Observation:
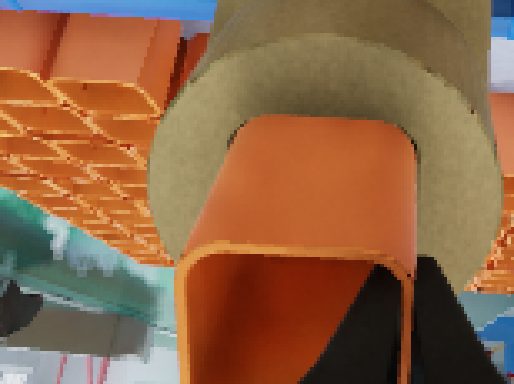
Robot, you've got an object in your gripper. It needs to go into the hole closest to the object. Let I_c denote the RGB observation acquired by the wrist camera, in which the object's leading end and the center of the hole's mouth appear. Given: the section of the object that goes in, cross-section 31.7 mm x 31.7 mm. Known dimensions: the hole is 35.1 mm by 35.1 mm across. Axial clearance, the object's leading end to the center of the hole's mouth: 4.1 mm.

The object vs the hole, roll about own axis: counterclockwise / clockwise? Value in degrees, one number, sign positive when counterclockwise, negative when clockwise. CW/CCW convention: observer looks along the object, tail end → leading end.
-2.2
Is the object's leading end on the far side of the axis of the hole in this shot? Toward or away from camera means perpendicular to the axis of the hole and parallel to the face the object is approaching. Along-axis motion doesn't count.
no
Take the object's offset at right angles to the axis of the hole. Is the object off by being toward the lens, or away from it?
Toward the lens, 5 mm.
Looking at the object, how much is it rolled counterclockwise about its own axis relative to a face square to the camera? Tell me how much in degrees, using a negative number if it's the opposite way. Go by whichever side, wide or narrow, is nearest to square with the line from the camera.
8.3
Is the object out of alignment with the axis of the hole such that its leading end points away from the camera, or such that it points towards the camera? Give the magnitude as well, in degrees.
0.8° towards
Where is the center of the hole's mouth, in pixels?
(324, 201)
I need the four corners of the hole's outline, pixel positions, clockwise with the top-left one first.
(224, 115), (420, 120), (415, 281), (235, 275)
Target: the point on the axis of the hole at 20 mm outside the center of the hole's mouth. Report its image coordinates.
(308, 274)
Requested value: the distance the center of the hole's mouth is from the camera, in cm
14.5 cm
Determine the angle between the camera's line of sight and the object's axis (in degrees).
35.3
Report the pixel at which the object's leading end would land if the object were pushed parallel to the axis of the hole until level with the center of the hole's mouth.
(327, 177)
